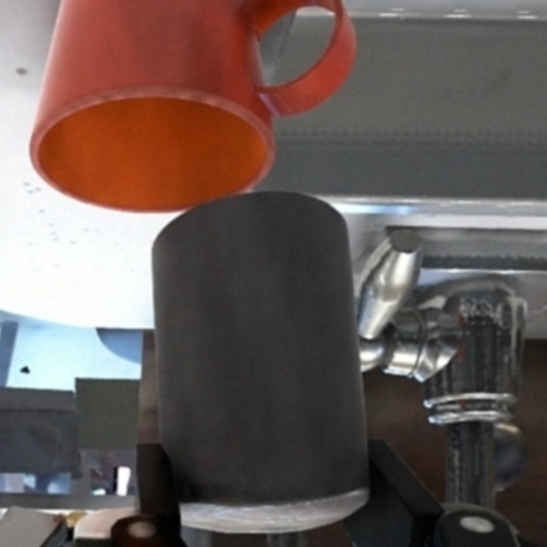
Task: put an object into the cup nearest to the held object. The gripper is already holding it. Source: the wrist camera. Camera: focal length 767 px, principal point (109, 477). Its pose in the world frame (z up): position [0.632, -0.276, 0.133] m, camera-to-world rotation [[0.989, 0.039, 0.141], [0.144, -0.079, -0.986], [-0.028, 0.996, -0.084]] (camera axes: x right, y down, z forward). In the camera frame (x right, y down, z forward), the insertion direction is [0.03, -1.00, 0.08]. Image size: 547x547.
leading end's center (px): (247, 244)
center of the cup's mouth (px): (151, 162)
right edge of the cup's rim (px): (266, 159)
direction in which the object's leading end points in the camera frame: [-0.03, -0.98, 0.21]
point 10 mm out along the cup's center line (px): (150, 203)
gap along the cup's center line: 23.7 mm
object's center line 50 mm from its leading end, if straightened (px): (244, 467)
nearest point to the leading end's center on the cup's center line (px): (148, 259)

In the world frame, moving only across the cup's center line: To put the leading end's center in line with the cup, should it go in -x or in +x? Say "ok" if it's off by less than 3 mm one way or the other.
-x

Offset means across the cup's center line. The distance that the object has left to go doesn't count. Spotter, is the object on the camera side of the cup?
Yes

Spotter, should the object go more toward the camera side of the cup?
No

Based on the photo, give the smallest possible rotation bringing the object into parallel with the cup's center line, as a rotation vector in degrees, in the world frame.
[8, -2, 0]

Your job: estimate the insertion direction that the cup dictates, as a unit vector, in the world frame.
[0.00, 0.00, -1.00]

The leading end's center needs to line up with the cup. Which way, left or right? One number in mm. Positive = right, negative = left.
-22.4

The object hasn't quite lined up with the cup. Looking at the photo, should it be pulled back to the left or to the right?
It should be pulled back to the left.

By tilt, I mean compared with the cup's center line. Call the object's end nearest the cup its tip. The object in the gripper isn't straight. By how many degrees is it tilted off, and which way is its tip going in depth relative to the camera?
7°, tip away from the camera

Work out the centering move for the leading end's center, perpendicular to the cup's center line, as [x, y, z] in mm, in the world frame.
[-19.7, -13.2, 0.0]

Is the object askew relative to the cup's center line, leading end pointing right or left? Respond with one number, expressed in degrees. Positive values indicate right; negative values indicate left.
-4

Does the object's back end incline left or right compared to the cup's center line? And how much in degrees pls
right, 4°
